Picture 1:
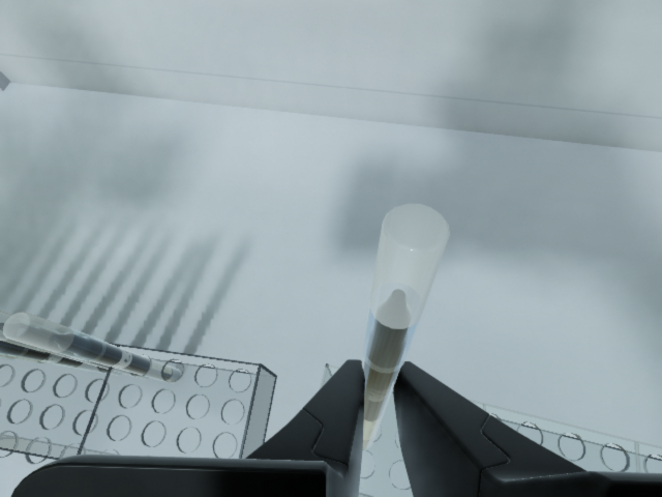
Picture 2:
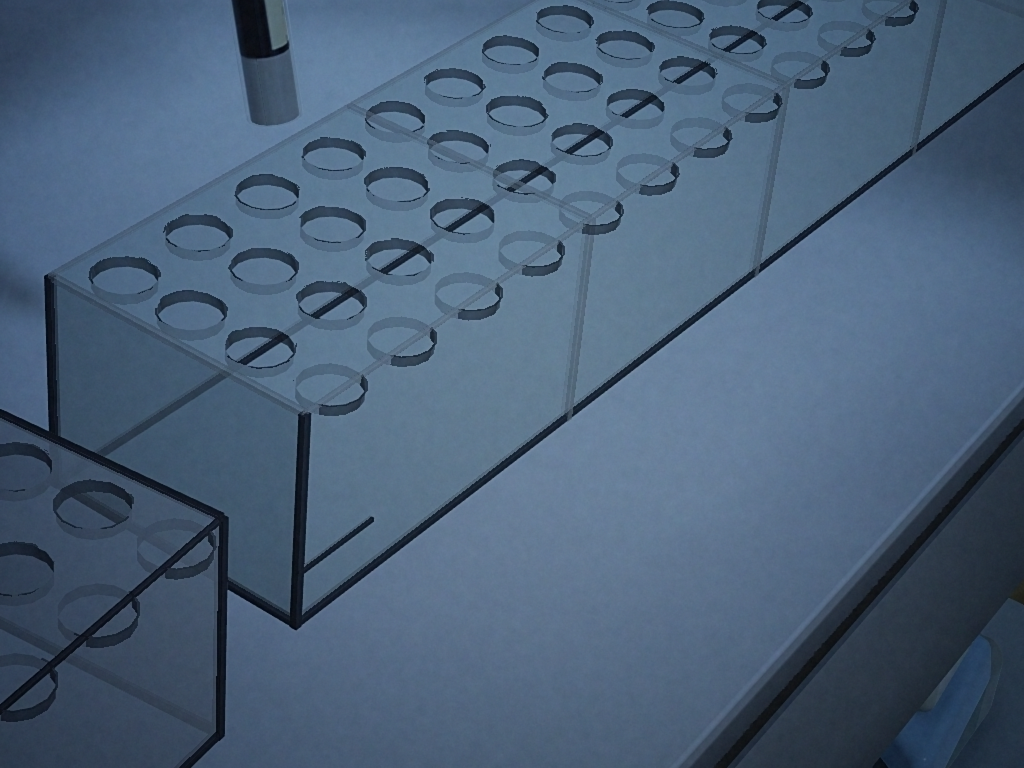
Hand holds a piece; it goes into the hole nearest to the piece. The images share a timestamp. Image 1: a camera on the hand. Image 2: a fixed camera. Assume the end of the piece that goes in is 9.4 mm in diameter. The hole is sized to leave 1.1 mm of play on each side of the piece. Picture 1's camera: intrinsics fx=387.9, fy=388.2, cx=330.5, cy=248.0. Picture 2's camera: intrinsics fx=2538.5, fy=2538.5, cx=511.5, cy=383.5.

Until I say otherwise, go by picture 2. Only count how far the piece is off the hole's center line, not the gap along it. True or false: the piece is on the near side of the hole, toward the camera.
True
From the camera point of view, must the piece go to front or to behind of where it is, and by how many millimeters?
To behind, 4.4 mm
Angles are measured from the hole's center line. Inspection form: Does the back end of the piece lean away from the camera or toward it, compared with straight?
The back end leans 9° away from the camera.
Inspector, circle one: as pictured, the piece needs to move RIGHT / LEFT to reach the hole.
Left
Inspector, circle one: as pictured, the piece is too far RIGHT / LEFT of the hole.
Right
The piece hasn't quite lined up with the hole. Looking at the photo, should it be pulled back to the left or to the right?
It should be pulled back to the left.
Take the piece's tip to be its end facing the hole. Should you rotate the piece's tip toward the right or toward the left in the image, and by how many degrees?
Toward the left, 9°
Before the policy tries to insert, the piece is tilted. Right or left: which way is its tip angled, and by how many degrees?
Right, 9 degrees
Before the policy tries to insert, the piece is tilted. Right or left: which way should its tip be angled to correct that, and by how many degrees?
Left, 9 degrees
